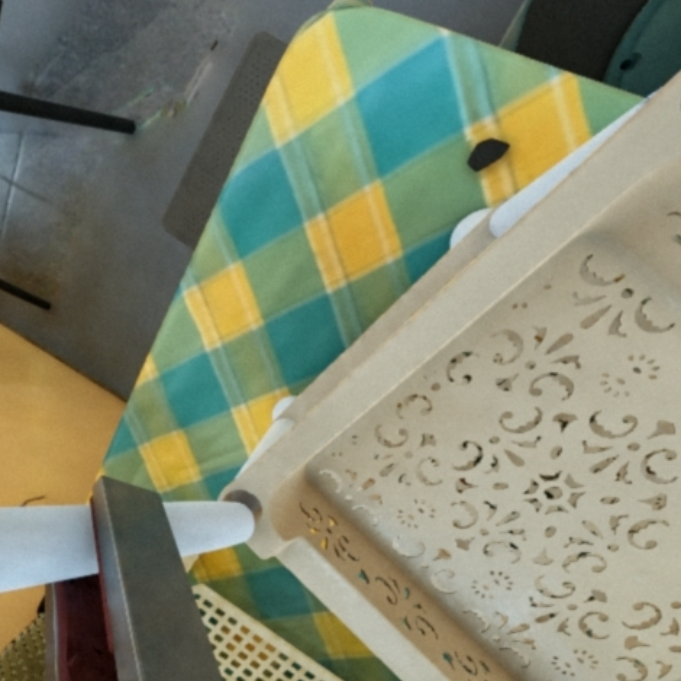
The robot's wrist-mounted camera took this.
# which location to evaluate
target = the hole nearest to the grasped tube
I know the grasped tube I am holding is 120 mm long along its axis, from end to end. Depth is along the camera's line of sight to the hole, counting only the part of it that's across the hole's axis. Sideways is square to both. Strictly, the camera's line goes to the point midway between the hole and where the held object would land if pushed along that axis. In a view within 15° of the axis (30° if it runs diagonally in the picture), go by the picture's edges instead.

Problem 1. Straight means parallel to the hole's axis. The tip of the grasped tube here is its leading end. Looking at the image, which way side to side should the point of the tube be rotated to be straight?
Left

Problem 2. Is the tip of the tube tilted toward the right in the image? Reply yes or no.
yes

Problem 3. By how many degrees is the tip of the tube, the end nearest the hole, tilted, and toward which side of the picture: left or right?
27° to the right

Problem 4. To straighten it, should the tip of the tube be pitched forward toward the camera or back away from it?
The tip should be pitched forward toward the camera.

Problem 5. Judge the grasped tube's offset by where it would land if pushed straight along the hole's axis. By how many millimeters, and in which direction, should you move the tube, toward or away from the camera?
2.1 mm toward the camera
